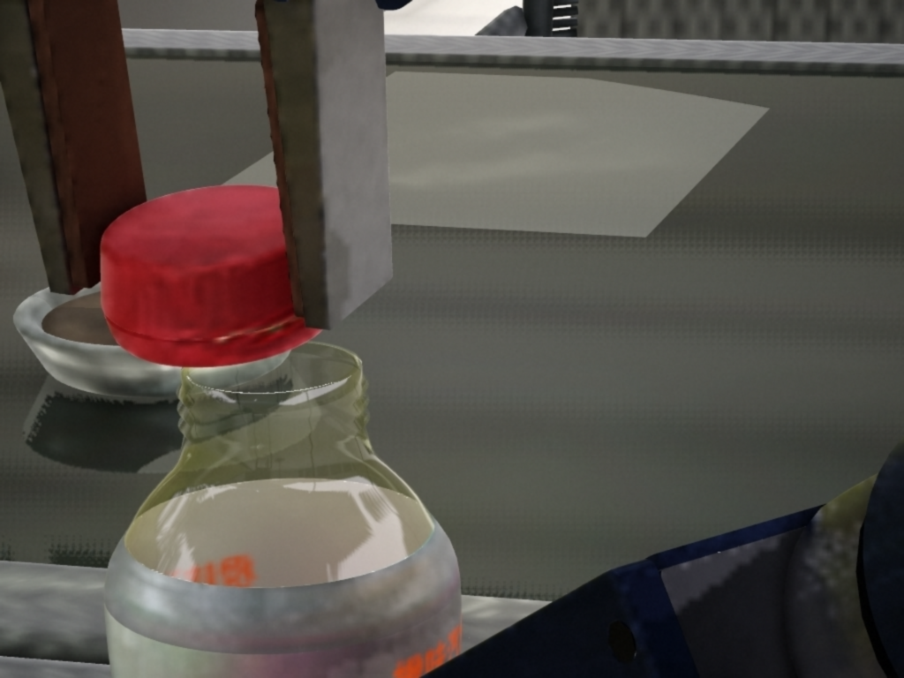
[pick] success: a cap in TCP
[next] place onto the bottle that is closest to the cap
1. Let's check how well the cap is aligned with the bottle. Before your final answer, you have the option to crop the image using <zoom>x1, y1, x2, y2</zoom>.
<zoom>0, 110, 470, 580</zoom>
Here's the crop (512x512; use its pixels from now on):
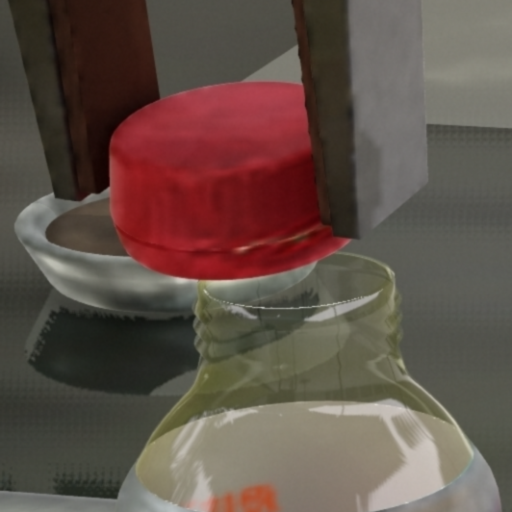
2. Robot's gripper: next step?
Swing the cap's back end 4° right and 7° away from the camera, pivoting on its leading end. Shift the cap 7.2 mm right and 8.5 mm towards the camera. Then push it straight on.
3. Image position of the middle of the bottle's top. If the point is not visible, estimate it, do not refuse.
[295, 279]
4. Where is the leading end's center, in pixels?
[245, 232]
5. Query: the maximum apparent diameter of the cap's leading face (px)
246 px
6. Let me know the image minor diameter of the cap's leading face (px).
97 px
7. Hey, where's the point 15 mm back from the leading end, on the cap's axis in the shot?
[233, 141]
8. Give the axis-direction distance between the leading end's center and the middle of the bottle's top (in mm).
5.2 mm
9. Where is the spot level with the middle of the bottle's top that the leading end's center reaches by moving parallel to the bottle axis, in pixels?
[247, 265]
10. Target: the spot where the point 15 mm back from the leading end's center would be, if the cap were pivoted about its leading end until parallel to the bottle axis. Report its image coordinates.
[240, 136]
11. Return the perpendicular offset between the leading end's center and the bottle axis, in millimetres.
11.1 mm
